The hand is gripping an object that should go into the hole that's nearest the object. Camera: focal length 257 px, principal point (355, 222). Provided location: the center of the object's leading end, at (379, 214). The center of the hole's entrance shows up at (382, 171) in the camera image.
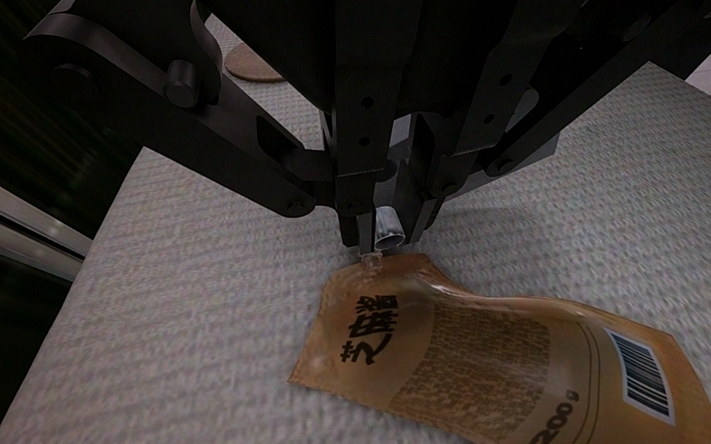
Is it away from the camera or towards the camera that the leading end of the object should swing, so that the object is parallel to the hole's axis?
away
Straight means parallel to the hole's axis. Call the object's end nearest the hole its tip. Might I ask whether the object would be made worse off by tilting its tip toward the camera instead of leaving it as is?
Yes
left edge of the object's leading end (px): (365, 219)
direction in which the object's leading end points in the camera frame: [-0.24, -0.85, 0.47]
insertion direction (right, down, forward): [-0.21, -0.79, 0.57]
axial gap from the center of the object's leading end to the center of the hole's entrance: 26.9 mm
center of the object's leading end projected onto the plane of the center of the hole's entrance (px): (366, 176)
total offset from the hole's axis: 9.2 mm
